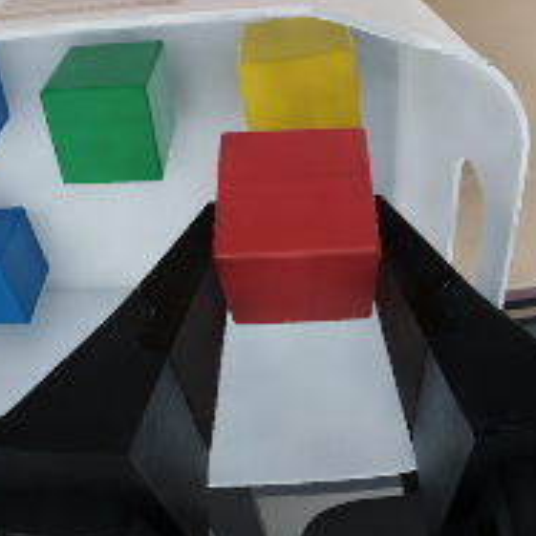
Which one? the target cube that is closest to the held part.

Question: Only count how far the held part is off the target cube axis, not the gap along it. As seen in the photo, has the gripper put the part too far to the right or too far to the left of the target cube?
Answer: It has put it too far to the left.
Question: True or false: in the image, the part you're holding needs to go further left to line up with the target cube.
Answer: False
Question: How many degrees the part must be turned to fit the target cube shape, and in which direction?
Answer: 5° counterclockwise
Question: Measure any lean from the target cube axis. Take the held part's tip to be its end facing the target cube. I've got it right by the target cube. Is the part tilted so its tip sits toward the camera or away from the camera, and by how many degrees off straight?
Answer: Tip toward the camera, 18°
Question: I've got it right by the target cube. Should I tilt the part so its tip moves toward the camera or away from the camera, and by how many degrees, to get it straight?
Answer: Tip away from the camera, 18°
